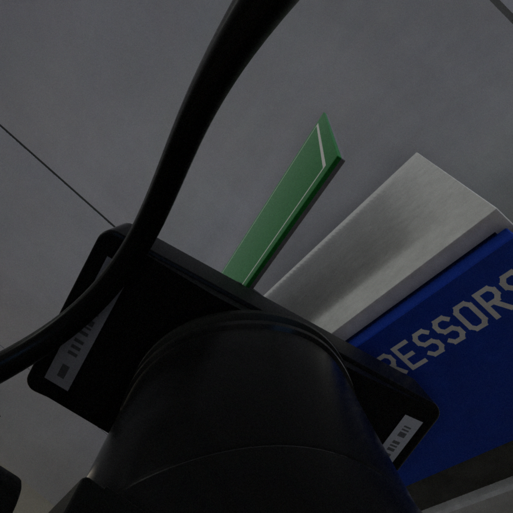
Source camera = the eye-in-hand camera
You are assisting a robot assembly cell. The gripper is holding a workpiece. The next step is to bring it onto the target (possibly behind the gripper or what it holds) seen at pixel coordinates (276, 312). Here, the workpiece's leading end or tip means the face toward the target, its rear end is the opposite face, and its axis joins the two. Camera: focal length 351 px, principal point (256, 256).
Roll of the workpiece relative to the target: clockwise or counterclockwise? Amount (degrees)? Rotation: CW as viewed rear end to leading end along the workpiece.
1° clockwise

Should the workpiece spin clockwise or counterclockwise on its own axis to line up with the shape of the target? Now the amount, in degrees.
1° counterclockwise

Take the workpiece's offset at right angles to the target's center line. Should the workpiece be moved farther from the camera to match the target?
No

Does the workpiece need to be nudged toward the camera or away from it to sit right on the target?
Toward it

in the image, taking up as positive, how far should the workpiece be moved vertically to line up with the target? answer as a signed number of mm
+3.2 mm

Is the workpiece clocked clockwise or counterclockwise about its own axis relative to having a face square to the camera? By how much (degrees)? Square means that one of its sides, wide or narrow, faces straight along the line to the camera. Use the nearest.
34° clockwise

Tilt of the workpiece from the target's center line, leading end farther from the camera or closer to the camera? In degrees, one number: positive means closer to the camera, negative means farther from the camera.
-4

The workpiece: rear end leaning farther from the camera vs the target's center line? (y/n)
no

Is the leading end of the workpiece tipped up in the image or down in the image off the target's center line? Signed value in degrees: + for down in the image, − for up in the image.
-13

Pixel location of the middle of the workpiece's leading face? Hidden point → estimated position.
(234, 280)

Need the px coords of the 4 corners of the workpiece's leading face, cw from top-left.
(328, 115), (346, 160), (141, 442), (191, 325)

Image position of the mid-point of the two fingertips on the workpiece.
(241, 293)

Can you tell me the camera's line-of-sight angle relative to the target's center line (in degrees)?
78

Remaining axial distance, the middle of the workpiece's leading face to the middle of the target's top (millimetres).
35.5 mm

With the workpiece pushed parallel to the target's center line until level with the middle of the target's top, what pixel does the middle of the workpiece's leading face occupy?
(271, 313)

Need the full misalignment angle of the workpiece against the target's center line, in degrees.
14
